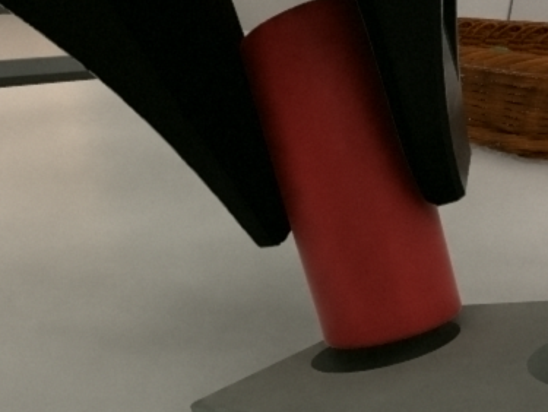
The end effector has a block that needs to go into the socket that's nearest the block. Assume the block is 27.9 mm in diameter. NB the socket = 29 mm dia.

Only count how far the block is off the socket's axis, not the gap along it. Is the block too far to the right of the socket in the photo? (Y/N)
Y

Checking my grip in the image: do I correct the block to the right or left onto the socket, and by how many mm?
Left, 2.5 mm

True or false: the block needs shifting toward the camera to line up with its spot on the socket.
True

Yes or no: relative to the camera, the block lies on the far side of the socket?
Yes

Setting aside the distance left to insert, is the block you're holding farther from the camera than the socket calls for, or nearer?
Farther
